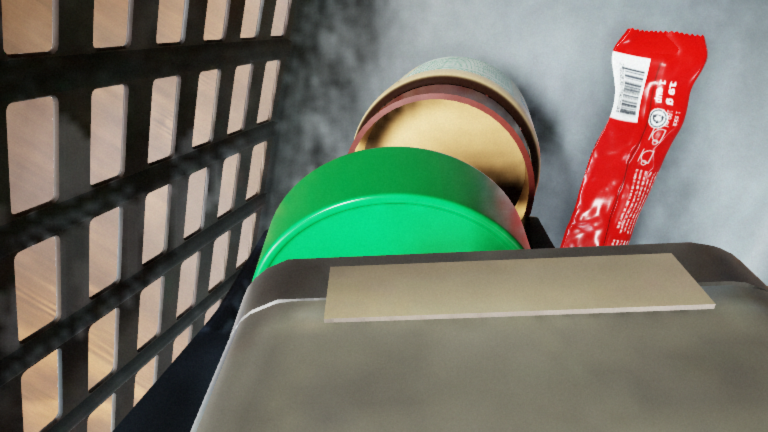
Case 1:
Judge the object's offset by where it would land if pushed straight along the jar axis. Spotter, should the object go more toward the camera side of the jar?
Yes

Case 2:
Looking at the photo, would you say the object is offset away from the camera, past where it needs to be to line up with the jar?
Yes

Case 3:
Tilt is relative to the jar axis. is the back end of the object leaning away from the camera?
yes

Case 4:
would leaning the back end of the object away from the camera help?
no

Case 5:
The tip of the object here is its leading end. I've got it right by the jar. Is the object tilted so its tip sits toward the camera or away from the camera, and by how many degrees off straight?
Tip toward the camera, 7°

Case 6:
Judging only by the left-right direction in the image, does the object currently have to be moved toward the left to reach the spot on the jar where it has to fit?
No

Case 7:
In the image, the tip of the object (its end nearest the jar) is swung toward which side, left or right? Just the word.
left

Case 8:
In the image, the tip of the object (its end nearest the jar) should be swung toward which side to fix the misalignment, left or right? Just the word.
right
